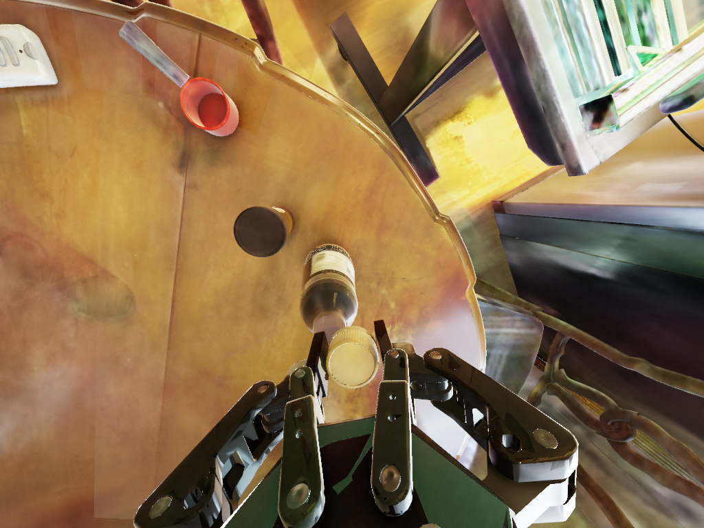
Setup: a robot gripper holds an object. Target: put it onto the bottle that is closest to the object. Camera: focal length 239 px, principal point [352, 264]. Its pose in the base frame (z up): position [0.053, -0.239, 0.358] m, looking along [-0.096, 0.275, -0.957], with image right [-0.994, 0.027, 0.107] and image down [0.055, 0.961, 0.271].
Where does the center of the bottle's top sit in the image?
[331, 341]

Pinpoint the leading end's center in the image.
[352, 349]

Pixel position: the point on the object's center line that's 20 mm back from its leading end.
[352, 365]

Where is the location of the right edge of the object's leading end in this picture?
[377, 346]

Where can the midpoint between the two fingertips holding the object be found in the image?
[351, 338]

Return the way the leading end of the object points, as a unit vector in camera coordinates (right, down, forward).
[0.01, -0.14, 0.99]

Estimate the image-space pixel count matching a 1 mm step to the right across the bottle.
1.4

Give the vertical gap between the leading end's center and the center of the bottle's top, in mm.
10.1 mm

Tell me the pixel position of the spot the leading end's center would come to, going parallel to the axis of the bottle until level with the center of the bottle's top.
[351, 340]

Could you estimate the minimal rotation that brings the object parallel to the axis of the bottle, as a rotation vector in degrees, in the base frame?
[-8, -6, 0]

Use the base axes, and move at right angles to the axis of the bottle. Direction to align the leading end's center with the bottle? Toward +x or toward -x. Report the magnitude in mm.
+x, 14.0 mm

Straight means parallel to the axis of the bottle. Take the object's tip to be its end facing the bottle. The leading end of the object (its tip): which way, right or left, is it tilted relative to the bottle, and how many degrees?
Right, 6°

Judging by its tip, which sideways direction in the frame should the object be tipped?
Left

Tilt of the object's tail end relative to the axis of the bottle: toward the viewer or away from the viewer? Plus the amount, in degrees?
toward, 8°

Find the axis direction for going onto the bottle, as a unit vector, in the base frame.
[0.00, 0.00, -1.00]

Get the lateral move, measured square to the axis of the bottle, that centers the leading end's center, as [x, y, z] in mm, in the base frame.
[14.0, -0.2, 0.0]
